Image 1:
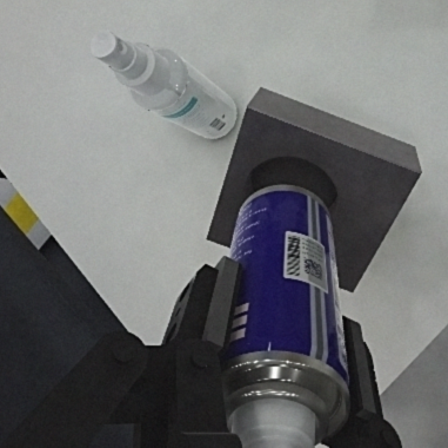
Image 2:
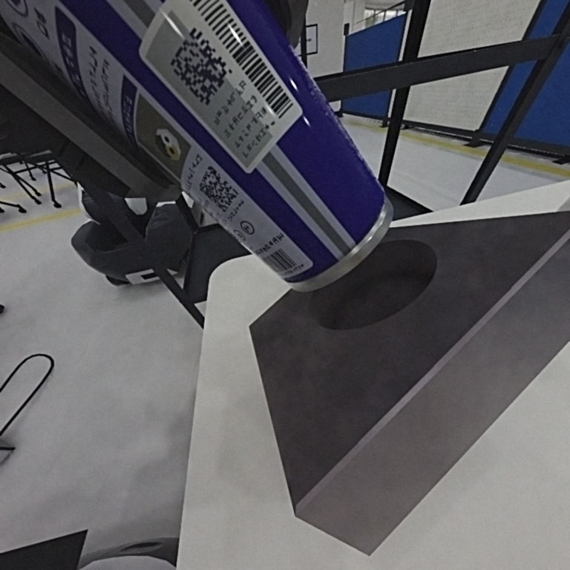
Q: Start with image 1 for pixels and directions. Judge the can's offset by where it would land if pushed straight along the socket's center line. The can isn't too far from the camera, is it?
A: Yes, it is.

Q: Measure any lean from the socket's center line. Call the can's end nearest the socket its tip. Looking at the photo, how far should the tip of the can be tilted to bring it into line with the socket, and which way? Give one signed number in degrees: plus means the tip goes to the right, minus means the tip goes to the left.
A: 8°

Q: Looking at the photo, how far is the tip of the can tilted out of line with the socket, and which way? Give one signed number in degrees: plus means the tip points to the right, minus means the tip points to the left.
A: -8°
